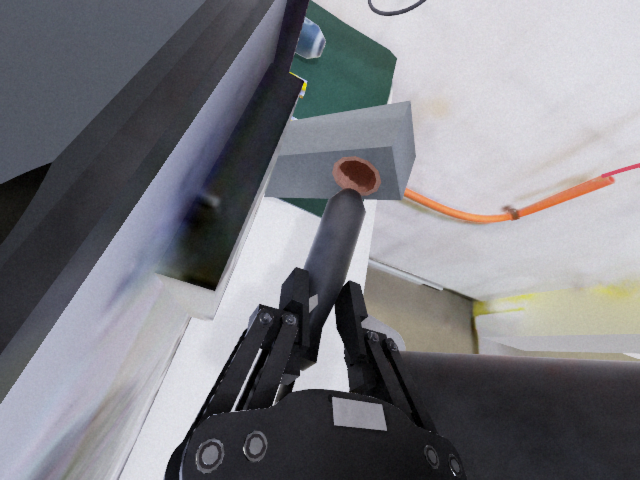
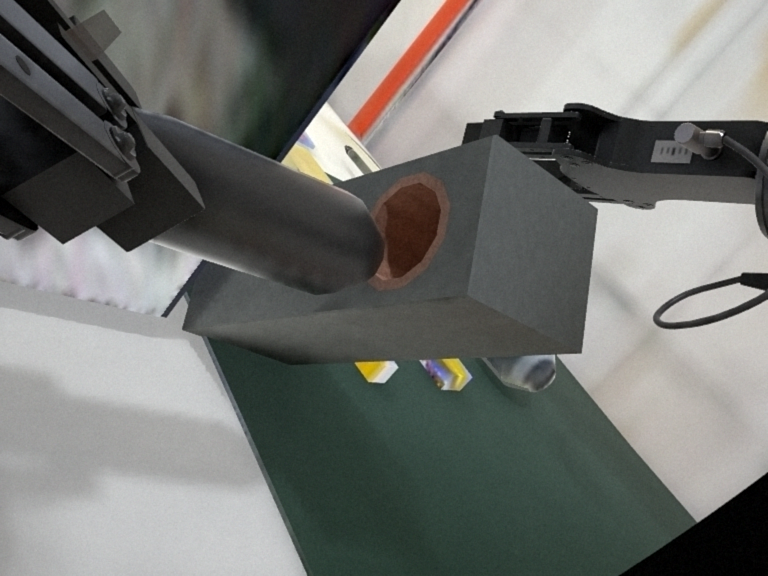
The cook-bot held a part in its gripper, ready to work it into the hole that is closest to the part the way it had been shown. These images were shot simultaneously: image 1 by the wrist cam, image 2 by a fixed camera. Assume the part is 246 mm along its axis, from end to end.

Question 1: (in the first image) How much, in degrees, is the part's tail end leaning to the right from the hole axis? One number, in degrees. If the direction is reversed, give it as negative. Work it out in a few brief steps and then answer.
Leading end at (350,195)
50 mm back along its center line: (325,270)
If it were straight, that would be at (318,264)
The difference has a component of 8.7 px to the right
At about 1.93 px/mm, that's 8.7 / 1.93 = 4.5 mm
Its tail end leans asin(4.5 / 50) = 5° that way, so its leading end points to the left
So: 5
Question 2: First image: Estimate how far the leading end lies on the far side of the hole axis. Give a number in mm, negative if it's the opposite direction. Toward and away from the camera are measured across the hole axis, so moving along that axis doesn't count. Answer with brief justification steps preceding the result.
The first image: leading end at (350,195), hole at (355,177)
The second image: leading end at (363,255), hole at (401,230)
Let g be the gap along the axis, d the offset away from the first image's camera, and s the offset to the right in the first image
s ≈ 1.6 mm
In the first image it looks 11.1 mm out along the axis: 0.71 g + 0.7 d - 0.01 s = 11.1
In the second image it looks 9.0 mm across the axis (down is positive): 0.99 d + 0.1 s = 9.0
Solving: g = 6.9 mm, d = 8.9 mm
So: 8.9
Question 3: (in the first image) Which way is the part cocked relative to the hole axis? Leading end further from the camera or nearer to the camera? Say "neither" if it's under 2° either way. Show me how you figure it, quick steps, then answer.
If it were straight, the part would be seen about 49° from end-on
It's seen about 54° from end-on
Its tail end leans 54 - 49 = 5° further from the camera, so its leading end points nearer to the camera
So: Nearer
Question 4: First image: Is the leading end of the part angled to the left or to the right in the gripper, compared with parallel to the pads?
Right
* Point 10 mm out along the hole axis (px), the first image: (350,189)
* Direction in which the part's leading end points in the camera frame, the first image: [0.31, -0.85, 0.42]
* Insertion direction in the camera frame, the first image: [0.38, -0.79, 0.48]
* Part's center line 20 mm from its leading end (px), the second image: (295,230)
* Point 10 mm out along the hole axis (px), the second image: (370,214)
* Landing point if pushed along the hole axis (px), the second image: (384,265)
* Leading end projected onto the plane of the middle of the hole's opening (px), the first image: (353,188)
